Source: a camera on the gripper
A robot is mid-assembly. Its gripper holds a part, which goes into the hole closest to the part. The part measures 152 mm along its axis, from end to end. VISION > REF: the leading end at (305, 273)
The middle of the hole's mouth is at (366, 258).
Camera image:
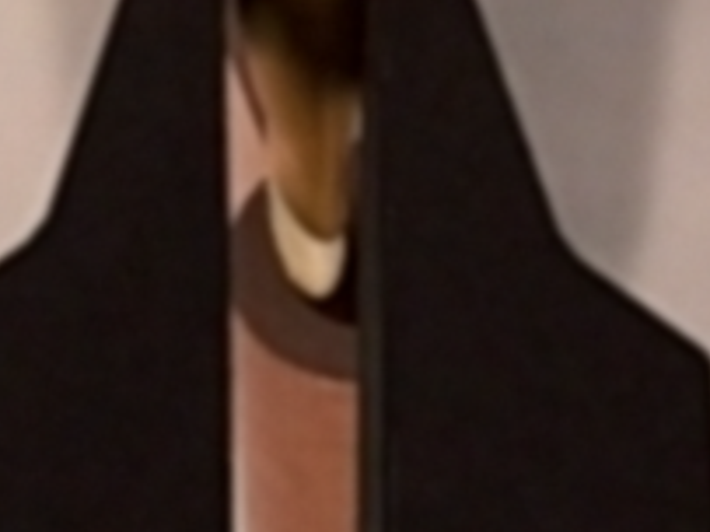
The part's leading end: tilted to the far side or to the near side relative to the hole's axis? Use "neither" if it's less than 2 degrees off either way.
neither
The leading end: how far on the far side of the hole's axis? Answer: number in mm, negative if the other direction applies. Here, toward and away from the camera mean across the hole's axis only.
-4.1
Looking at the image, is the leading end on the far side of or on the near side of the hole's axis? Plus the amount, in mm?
near side, 4.1 mm
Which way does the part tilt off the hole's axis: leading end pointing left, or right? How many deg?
left, 1 degree
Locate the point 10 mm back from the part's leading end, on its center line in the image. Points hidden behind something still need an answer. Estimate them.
(304, 171)
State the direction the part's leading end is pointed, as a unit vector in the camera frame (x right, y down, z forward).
[-0.03, 0.61, 0.79]
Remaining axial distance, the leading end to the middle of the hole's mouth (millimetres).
5.4 mm
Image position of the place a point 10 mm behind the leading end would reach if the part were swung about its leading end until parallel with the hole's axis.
(301, 167)
